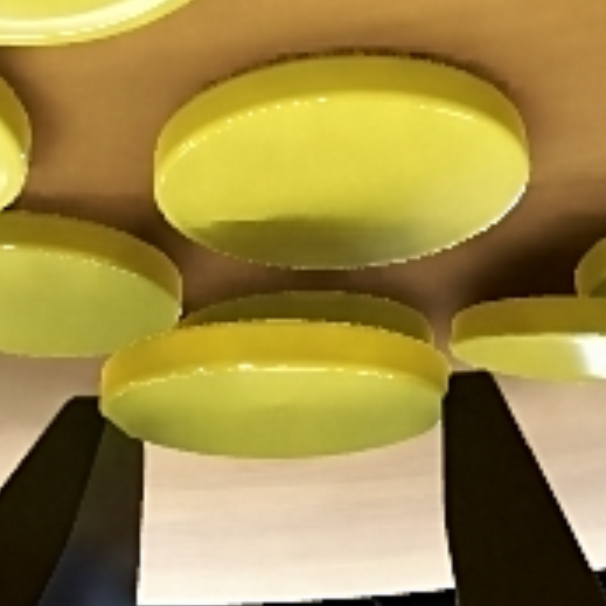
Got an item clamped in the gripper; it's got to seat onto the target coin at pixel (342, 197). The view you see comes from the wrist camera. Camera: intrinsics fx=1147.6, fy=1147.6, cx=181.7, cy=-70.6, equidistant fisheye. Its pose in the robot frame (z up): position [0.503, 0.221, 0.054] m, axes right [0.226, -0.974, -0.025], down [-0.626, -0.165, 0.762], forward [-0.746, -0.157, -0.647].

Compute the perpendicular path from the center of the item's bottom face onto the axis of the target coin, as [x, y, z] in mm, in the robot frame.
[14.5, -0.8, 0.0]

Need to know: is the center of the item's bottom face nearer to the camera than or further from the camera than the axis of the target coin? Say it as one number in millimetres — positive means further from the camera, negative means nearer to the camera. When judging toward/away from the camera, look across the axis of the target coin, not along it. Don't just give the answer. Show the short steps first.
Leading end at (276, 377), target coin at (342, 197)
Gap along the axis ≈ 9.7 mm
Pushed straight on, it lands at (275, 270)
Its miss has a component of 70.1 px further from the camera
Scale that way ≈ 5.21 px/mm
Offset = 70.1 / 5.21 = 13.5 mm
Final answer: 13.5

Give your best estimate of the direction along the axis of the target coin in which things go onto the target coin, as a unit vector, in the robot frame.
[0.00, 0.00, -1.00]

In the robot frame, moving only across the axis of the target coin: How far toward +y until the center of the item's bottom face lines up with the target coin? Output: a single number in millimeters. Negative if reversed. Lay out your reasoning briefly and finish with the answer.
Move to the right ≈ 5.6 mm, along [0.33, -0.94, 0.00]
Move further from the camera ≈ -13.5 mm, along [-0.94, -0.33, 0.00]
y: 5.6 × -0.94 + -13.5 × -0.33 = -0.8 mm
Final answer: -0.8

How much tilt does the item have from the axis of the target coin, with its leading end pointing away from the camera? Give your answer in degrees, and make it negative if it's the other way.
0

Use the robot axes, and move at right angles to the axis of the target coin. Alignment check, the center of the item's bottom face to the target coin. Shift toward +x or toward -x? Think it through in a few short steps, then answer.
Move to the right ≈ 5.6 mm, along [0.33, -0.94, 0.00]
Move further from the camera ≈ -13.5 mm, along [-0.94, -0.33, 0.00]
x: 5.6 × 0.33 + -13.5 × -0.94 = 14.5 mm
Final answer: +x
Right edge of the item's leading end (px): (450, 371)
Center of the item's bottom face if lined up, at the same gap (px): (348, 317)
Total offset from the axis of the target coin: 14.6 mm
